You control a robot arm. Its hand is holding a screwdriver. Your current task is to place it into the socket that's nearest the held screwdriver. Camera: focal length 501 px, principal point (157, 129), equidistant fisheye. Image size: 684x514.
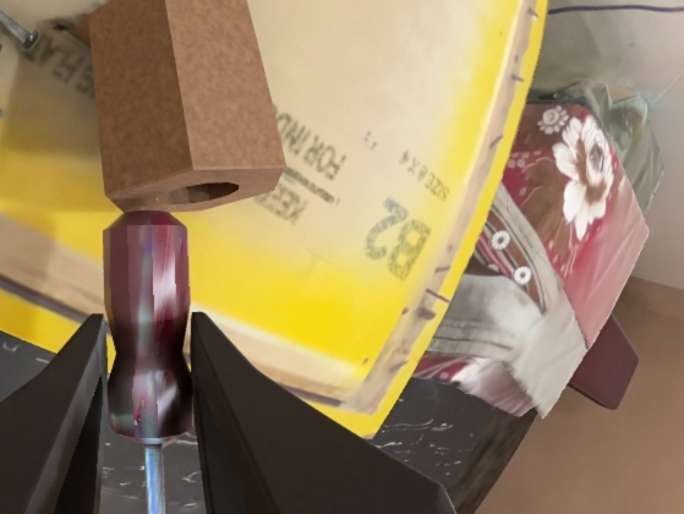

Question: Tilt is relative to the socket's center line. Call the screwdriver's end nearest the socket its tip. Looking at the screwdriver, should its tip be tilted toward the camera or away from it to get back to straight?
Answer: away
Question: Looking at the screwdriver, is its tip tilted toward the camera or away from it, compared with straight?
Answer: toward
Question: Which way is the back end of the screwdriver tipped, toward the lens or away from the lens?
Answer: Away from the lens
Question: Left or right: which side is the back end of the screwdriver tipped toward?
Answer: Left
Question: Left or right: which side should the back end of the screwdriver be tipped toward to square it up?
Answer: Right
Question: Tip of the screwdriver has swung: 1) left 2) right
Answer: 2
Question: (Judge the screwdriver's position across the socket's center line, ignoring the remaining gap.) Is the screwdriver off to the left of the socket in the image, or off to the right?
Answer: It's off to the left.
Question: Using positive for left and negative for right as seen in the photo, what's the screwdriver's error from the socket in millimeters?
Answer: +14 mm
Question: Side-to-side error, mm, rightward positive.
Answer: -14 mm
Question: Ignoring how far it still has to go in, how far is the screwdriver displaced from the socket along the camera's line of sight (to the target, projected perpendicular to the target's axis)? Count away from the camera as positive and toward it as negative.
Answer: -3 mm
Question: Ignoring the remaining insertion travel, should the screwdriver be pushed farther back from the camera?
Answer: Yes.
